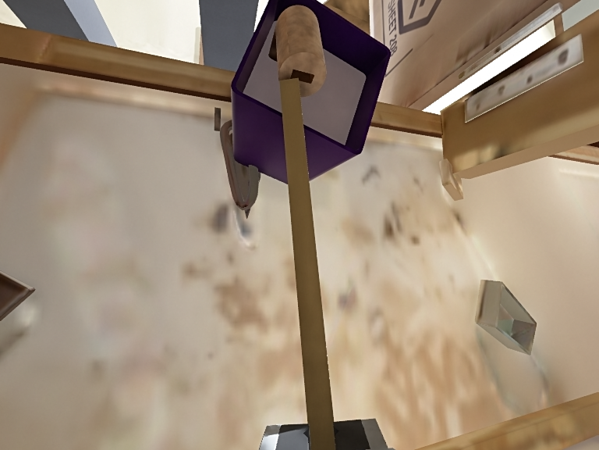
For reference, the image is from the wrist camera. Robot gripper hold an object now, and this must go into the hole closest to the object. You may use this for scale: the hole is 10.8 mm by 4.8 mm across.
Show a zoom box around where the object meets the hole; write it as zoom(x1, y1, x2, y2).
zoom(230, 50, 330, 150)
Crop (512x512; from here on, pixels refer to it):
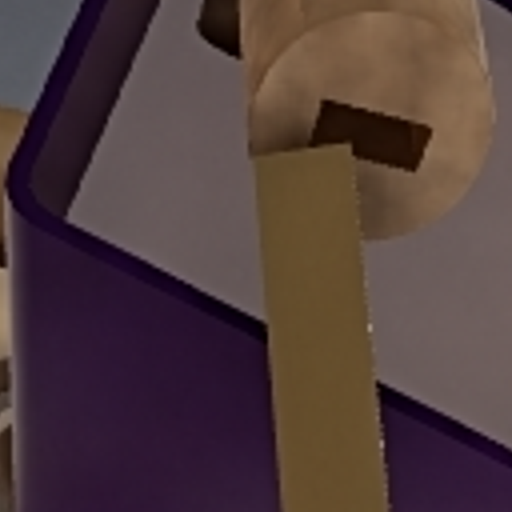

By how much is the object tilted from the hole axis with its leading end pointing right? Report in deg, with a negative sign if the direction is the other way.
0

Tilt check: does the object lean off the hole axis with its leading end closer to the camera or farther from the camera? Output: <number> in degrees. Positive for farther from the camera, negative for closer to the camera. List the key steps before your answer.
If it were straight, the object would be seen about 37° from end-on
It's seen about 47° from end-on
Its rear end leans 47 - 37 = 10° farther from the camera, so its leading end points closer to the camera
So: -10

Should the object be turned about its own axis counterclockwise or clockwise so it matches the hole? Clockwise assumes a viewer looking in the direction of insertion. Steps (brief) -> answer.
Across its leading end, its midline runs from [255, 169] to [352, 155]
Matched to the hole, that would run from [256, 153] to [350, 171]
So it's rolled about 24° counterclockwise
So: clockwise

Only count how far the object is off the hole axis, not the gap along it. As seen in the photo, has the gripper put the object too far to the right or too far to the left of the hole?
It has put it too far to the left.

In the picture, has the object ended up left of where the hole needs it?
Yes

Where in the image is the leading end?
[303, 162]

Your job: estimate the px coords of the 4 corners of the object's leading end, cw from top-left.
[252, 156], [350, 142], [353, 167], [258, 181]

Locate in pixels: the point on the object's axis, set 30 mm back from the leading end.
[330, 452]

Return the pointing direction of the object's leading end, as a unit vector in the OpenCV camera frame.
[-0.09, -0.97, 0.23]

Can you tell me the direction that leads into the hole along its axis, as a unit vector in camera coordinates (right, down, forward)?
[-0.07, -0.92, 0.38]

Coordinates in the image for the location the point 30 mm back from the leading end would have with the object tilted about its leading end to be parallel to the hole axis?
[325, 414]

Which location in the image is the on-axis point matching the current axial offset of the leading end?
[373, 154]

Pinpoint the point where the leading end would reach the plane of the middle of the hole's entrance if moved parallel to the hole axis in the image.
[302, 144]
